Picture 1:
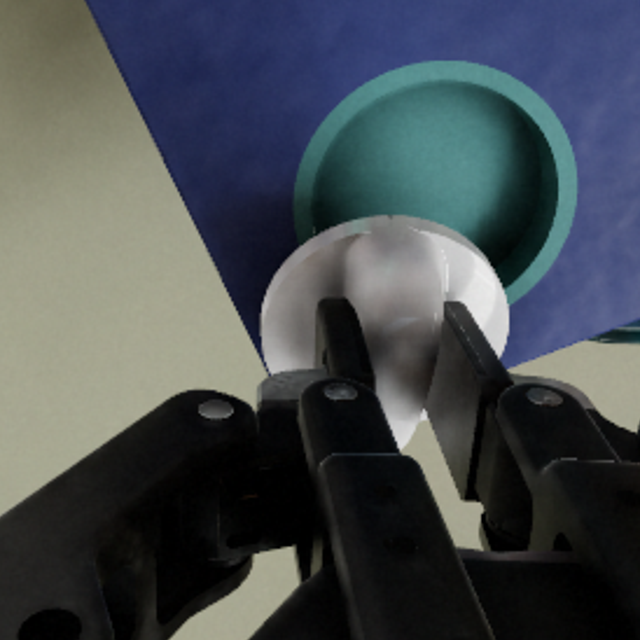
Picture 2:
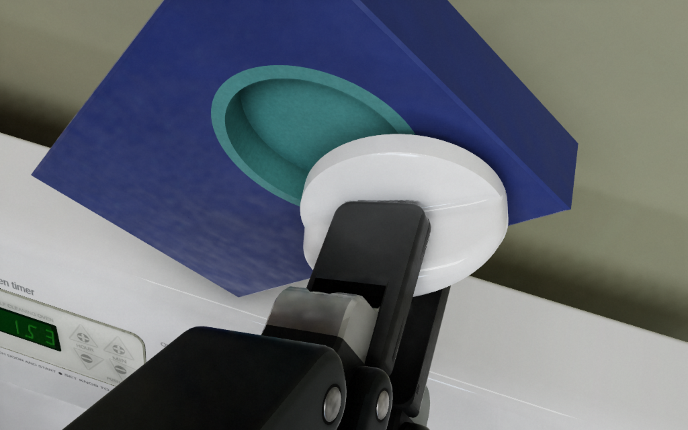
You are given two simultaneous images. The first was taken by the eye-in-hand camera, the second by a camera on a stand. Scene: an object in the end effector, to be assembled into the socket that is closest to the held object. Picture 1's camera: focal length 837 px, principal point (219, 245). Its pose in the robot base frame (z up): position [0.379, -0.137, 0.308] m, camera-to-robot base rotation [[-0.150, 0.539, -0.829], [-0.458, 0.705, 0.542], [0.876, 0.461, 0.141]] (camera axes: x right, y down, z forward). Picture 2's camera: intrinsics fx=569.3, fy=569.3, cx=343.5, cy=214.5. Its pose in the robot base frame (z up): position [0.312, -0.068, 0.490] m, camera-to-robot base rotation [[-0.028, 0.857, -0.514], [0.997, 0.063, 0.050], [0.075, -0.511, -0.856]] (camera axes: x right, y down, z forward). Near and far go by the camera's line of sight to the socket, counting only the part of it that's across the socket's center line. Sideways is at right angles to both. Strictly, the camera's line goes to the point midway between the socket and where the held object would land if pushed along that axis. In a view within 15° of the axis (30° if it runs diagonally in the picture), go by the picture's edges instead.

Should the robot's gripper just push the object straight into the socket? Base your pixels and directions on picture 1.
Not yet. Swing the object's tail end 5° to the right and 9° toward the viewer, pivoting on its leading end. Move the object 21.4 mm to the right and 14.4 mm toward the viewer. Then guide it straight in.
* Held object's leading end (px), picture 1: (380, 320)
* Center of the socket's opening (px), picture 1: (434, 203)
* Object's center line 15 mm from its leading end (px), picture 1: (392, 365)
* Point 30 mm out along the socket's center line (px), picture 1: (470, 251)
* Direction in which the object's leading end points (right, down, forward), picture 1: [0.01, -0.50, 0.87]
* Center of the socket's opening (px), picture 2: (316, 153)
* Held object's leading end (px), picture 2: (402, 206)
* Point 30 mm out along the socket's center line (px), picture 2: (277, 248)
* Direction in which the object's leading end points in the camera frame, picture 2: [0.13, -0.79, 0.60]
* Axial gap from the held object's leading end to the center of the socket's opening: 9.2 mm
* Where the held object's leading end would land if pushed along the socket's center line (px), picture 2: (411, 178)
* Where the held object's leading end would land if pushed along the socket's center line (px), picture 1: (373, 303)
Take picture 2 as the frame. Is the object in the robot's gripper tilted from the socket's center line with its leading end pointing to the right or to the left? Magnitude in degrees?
Left, 8°
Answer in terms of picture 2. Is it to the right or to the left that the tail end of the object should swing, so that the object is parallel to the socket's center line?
Left
